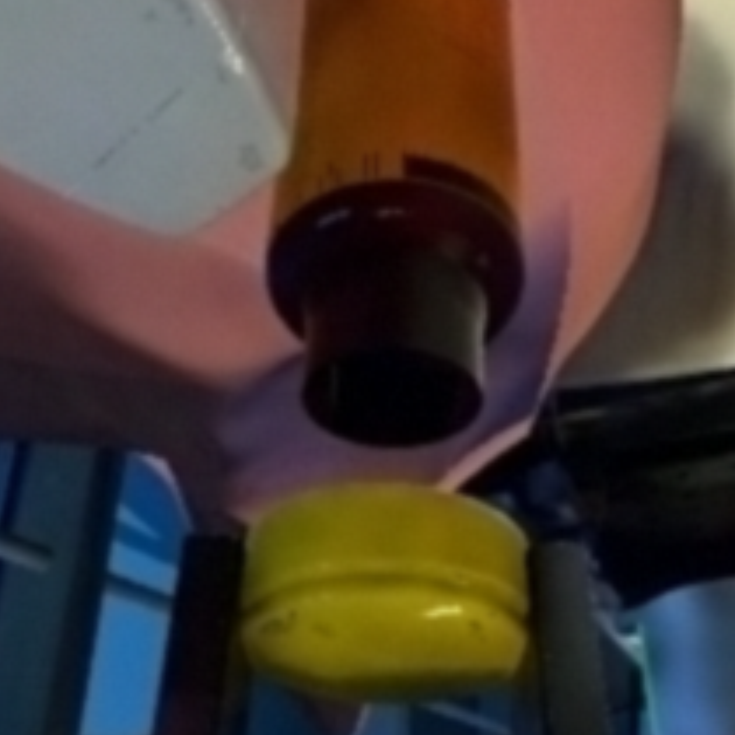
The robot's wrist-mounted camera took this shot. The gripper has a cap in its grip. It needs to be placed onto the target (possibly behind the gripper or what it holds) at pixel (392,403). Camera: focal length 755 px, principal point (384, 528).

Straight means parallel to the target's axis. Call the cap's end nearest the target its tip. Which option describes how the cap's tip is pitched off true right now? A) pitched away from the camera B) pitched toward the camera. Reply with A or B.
A
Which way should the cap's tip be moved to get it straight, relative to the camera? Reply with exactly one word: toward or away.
toward
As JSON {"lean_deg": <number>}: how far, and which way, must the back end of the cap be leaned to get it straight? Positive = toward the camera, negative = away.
{"lean_deg": -7}
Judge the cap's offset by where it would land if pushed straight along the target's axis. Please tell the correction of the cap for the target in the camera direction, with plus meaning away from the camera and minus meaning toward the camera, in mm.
+12 mm
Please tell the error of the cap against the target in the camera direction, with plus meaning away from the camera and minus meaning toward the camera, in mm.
-12 mm
